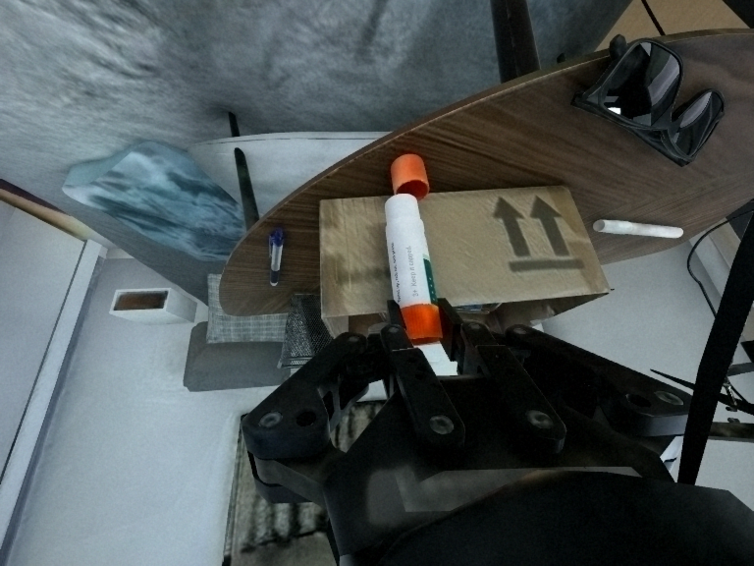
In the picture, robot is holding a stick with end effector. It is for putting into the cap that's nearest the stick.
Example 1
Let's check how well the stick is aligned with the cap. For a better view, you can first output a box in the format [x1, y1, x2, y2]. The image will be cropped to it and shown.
[300, 120, 490, 310]
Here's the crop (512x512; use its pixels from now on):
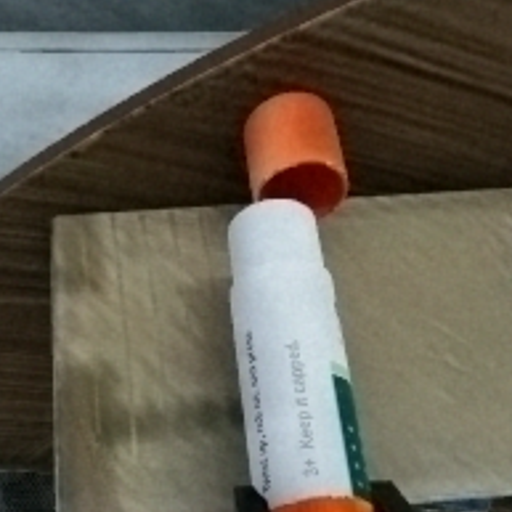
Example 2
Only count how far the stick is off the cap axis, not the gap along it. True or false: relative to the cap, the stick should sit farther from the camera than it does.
True
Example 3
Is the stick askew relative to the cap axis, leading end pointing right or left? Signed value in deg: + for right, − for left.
+1
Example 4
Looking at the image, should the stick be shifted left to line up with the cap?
No
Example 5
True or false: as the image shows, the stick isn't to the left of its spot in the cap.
False
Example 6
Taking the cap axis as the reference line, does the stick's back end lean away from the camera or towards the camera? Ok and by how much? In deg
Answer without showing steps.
Towards, 1 degree
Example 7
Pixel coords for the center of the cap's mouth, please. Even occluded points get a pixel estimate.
(300, 195)
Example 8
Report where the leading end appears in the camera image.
(271, 229)
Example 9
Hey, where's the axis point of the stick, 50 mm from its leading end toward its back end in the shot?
(296, 396)
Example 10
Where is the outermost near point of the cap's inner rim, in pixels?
(296, 165)
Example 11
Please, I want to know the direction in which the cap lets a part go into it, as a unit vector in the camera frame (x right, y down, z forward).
[-0.11, -0.92, 0.37]
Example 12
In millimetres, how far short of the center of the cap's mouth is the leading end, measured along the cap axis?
11.6 mm
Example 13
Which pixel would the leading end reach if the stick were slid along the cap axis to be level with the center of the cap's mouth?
(265, 194)
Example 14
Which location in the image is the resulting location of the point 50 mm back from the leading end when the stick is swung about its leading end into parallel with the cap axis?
(300, 397)
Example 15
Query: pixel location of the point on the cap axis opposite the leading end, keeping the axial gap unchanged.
(307, 229)
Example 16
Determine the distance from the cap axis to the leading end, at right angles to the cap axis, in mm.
10.1 mm
